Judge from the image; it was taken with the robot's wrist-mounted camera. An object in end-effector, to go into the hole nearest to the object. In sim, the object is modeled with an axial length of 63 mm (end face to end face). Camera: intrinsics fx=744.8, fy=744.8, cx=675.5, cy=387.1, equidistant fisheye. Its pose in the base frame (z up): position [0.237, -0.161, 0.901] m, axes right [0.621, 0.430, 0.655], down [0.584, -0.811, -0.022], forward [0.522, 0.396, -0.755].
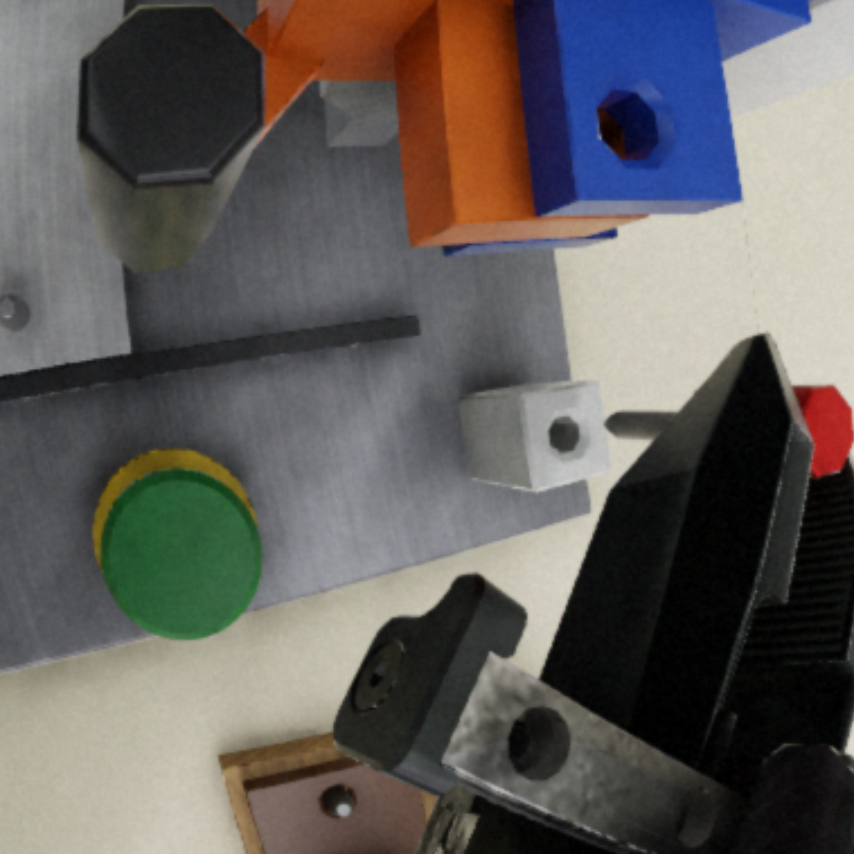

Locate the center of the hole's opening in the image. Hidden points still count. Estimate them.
(568,434)
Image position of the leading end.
(608,424)
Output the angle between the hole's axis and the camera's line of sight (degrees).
33°
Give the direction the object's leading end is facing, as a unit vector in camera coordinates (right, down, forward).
[-0.65, 0.02, 0.76]
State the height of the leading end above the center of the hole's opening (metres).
0.0174 m
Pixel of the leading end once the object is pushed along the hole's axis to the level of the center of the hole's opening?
(566,422)
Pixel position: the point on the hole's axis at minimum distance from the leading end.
(610,437)
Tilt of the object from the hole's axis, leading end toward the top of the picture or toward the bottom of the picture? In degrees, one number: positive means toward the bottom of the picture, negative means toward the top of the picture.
0
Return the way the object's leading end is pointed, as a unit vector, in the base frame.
[0.01, 0.01, -1.00]
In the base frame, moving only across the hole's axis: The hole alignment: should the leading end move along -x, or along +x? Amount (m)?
+x, 0.0021 m
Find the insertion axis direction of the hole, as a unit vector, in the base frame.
[0.00, 0.00, -1.00]
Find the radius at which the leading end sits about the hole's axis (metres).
0.0030 m
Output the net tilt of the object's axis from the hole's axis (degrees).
1°
